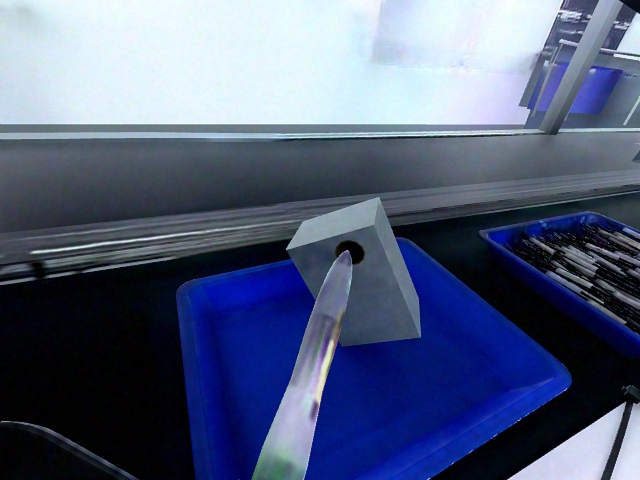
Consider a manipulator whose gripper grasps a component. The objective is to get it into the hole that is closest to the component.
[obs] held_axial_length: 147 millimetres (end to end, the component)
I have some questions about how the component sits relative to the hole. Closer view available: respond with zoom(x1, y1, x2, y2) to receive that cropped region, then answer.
zoom(290, 200, 390, 300)
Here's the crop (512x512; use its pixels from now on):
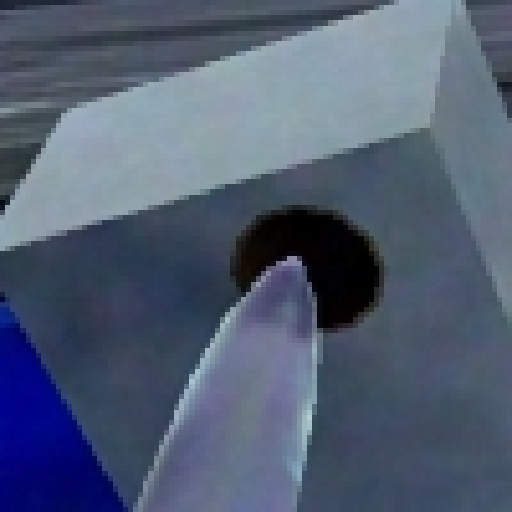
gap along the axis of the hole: 3.1 mm
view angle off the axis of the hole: 34.7°
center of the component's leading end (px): (293, 264)
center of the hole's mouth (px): (307, 271)
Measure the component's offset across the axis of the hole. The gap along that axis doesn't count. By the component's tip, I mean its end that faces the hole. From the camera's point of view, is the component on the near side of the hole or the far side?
The near side.
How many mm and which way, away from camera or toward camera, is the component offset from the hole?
2.6 mm toward the camera.
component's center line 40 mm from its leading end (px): (225, 488)
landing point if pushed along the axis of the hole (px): (297, 249)
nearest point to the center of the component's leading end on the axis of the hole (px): (303, 286)
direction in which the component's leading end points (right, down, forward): [0.24, -0.49, 0.84]
